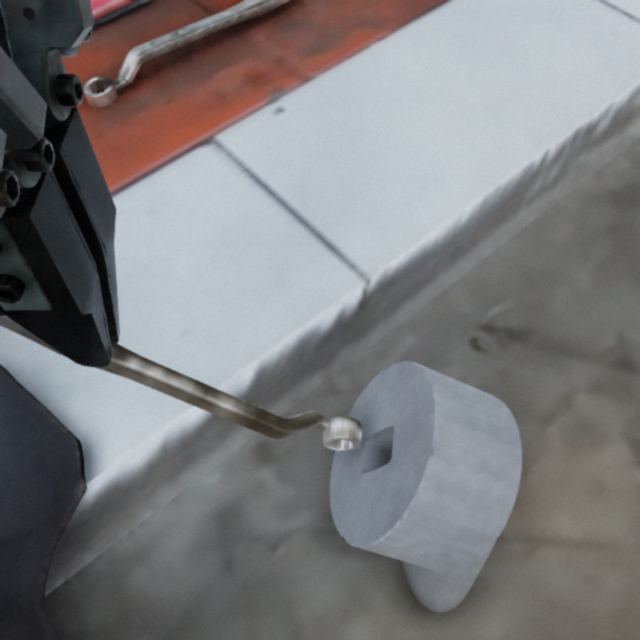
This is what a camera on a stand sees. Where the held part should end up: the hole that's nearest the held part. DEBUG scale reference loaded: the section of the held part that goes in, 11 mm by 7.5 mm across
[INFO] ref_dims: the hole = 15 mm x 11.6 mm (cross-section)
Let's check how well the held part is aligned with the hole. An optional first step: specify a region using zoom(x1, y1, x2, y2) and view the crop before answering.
zoom(250, 370, 450, 570)
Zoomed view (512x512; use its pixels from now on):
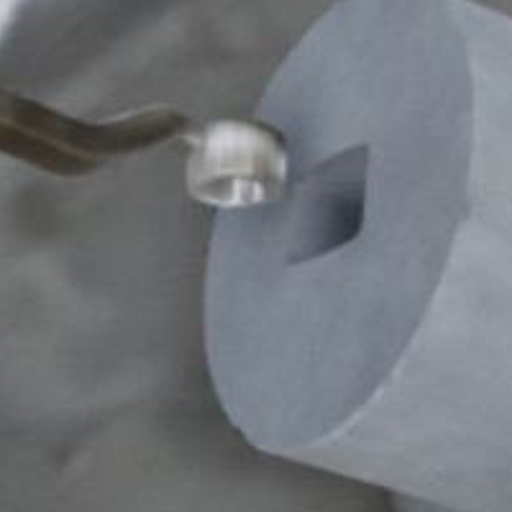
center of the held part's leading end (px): (277,178)
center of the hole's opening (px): (326,204)
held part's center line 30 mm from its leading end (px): (52,83)
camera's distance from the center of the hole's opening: 19.7 cm
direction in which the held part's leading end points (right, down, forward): [0.82, 0.41, 0.41]
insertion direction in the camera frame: [0.86, 0.37, 0.35]
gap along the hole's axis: 0.002 m
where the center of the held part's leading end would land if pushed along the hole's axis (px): (295,185)
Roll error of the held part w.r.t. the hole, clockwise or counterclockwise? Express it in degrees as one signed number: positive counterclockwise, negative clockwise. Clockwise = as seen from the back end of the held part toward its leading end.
2
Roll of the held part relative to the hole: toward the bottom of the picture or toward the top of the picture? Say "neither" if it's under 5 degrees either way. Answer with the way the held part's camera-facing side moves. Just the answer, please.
neither
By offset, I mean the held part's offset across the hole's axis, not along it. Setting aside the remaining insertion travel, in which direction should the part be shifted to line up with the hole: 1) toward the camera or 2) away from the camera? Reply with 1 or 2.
1
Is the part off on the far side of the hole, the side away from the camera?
Yes
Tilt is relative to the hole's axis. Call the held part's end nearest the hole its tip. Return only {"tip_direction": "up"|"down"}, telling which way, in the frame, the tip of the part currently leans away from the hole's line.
{"tip_direction": "down"}
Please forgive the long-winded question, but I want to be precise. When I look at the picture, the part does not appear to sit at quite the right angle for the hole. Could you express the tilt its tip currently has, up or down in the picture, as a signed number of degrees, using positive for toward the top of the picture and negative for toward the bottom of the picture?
-2°
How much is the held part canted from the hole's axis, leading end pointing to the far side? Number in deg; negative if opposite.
4
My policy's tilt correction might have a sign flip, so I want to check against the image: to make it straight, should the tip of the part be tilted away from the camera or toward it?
The tip should be tilted toward the camera.
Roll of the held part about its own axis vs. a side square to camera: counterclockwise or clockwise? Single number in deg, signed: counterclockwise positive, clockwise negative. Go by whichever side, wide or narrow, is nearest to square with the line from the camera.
29
